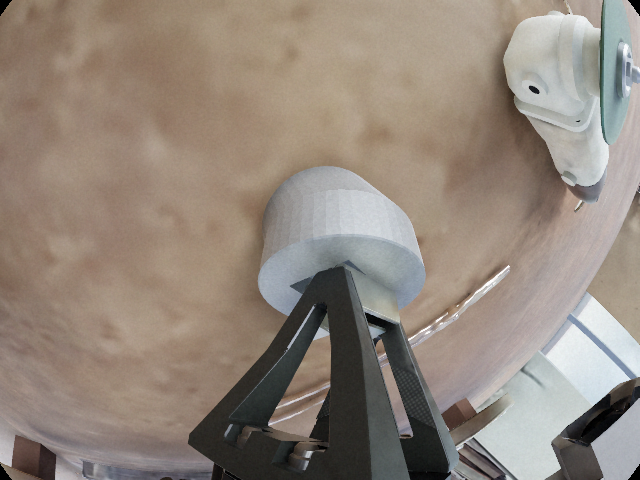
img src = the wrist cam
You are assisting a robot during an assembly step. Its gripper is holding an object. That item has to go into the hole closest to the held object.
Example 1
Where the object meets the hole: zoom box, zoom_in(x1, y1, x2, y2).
zoom_in(250, 170, 430, 350)
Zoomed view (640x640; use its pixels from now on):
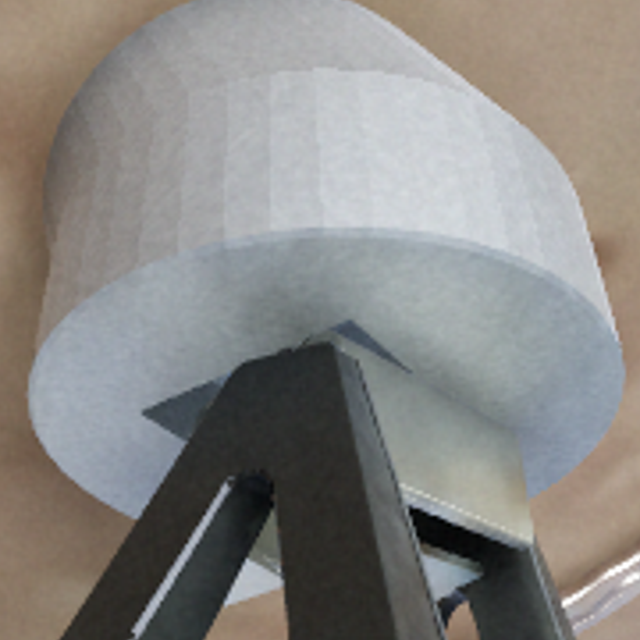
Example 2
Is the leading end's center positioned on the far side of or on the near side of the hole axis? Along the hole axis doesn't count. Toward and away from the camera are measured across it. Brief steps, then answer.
Leading end at [356, 415], hole at [328, 434]
Gap along the axis ≈ 0.7 mm
Pushed straight in, it lands at [356, 410]
Its miss has a component of 22.5 px to the near side
Scale that way ≈ 4.08 px/mm
Offset = 22.5 / 4.08 = 5.5 mm
=> near side
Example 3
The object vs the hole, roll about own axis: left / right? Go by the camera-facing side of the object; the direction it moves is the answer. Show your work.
Across its leading end, its midline runs from [290, 450] to [431, 374]
Matched to the hole, that would run from [278, 444] to [442, 382]
So it's rolled about 11° left
=> left
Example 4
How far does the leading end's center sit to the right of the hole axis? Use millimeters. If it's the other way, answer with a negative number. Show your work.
Leading end at [356, 415], hole at [328, 434]
Gap along the axis ≈ 0.7 mm
Pushed straight in, it lands at [356, 410]
Its miss has a component of 29.6 px right
Scale that way ≈ 7.91 px/mm
Offset = 29.6 / 7.91 = 3.7 mm
=> 3.7
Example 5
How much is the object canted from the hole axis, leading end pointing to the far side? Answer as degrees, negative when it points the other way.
-1
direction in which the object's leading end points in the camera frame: [0.02, -0.76, 0.65]
